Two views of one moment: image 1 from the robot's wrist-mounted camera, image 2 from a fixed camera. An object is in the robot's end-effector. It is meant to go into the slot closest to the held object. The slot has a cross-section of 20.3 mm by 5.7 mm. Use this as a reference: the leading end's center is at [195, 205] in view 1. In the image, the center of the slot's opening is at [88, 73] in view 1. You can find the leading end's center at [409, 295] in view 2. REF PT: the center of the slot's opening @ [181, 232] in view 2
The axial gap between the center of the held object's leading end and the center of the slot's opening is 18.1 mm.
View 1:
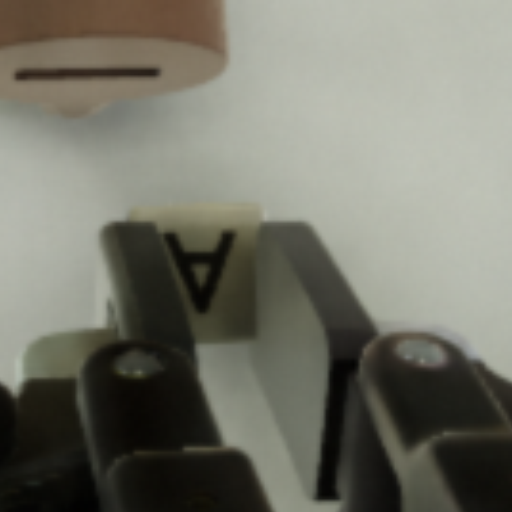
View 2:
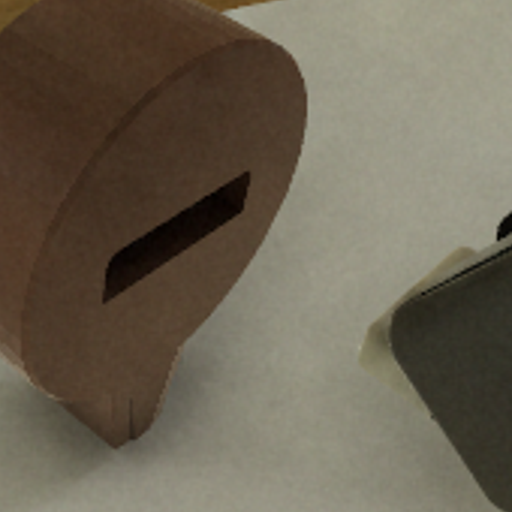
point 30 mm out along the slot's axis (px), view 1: [97, 292]
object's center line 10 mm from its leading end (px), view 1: [198, 276]
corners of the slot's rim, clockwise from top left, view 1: [15, 70], [164, 67], [158, 77], [14, 80]
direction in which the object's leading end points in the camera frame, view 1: [-0.02, -0.99, 0.14]
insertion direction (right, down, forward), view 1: [-0.03, -0.99, 0.13]
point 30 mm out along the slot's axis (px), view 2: [449, 421]
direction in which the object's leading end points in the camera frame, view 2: [-0.74, -0.57, 0.36]
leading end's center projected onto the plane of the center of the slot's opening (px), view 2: [267, 201]
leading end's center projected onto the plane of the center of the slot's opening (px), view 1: [188, 77]
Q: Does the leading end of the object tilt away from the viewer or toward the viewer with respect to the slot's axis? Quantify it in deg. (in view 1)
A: 1° away
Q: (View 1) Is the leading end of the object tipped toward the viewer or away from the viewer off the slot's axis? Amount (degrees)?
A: 1° away
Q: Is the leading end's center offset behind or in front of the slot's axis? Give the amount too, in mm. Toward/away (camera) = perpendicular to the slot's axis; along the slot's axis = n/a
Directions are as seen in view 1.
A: 5.7 mm behind
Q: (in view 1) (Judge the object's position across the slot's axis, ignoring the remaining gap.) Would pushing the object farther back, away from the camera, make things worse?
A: Yes
